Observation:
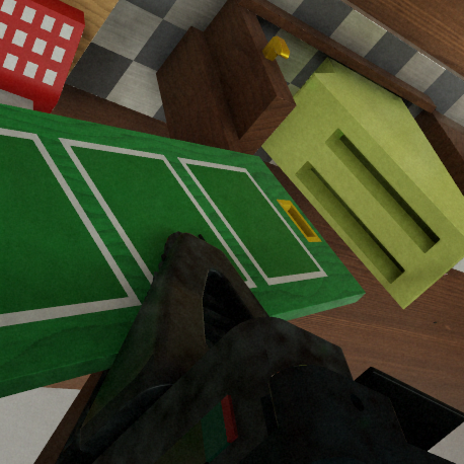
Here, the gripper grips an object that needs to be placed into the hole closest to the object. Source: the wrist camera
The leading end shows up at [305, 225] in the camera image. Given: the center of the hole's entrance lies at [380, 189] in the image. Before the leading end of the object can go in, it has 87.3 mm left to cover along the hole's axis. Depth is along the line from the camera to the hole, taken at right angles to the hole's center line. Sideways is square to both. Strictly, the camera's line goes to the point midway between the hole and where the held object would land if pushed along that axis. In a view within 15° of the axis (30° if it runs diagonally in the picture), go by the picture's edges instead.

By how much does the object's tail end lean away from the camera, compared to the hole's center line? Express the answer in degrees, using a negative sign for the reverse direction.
-6
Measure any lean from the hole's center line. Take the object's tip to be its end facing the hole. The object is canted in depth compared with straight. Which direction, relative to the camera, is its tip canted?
Away from the camera
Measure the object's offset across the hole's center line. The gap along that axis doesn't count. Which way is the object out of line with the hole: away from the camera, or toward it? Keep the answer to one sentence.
It is out of line away from the camera.
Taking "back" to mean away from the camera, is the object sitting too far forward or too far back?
too far back
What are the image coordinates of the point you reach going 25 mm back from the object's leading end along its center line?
[275, 225]
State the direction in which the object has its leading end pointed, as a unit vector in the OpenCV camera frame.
[0.41, 0.13, 0.90]
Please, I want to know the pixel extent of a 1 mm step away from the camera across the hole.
1.7
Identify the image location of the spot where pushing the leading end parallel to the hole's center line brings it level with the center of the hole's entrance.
[377, 189]
